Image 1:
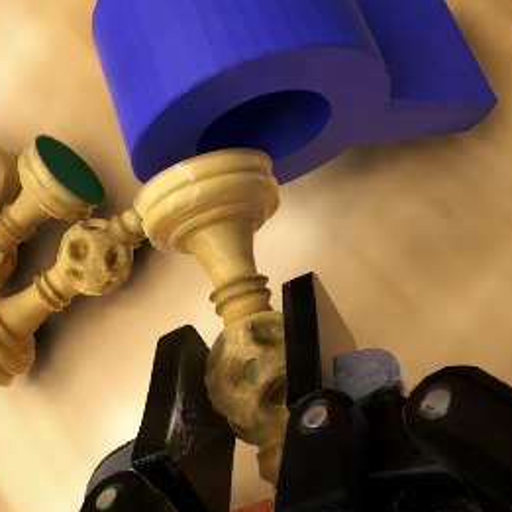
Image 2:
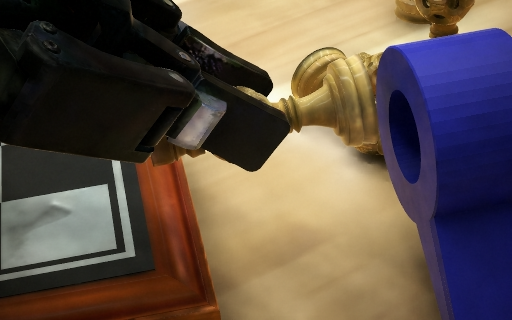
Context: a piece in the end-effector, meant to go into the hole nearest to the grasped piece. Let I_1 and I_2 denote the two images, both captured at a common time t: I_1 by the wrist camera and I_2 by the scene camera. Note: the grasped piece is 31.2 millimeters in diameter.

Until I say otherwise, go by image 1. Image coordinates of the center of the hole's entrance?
[264, 132]
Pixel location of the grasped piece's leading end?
[203, 184]
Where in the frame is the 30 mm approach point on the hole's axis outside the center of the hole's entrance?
[309, 250]
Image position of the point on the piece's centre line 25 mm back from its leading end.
[239, 290]
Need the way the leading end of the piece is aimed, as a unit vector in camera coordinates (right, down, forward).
[-0.32, -0.88, 0.35]
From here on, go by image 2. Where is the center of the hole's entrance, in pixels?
[404, 136]
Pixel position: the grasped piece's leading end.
[364, 99]
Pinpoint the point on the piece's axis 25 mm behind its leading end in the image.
[293, 115]
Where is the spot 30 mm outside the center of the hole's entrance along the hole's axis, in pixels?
[317, 153]
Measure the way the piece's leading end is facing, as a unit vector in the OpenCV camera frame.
[0.97, -0.22, 0.09]
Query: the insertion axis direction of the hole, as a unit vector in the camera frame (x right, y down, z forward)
[0.97, -0.18, 0.15]
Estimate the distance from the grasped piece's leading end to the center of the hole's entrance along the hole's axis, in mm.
8.8 mm
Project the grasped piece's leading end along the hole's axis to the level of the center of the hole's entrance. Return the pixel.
[389, 94]
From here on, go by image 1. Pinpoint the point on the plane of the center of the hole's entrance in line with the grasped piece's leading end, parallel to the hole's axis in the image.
[192, 150]
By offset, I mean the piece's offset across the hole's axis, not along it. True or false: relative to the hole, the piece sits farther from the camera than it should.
False
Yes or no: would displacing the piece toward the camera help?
No
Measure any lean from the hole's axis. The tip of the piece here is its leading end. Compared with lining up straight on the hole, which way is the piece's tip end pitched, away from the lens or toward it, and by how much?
Toward the lens, 4°
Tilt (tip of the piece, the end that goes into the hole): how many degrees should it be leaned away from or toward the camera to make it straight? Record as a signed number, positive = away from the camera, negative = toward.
4°
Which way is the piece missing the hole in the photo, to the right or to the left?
It's missing it to the left.
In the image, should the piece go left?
No
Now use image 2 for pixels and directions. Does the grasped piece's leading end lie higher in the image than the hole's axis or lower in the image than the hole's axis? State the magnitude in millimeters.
Higher, 15.0 mm
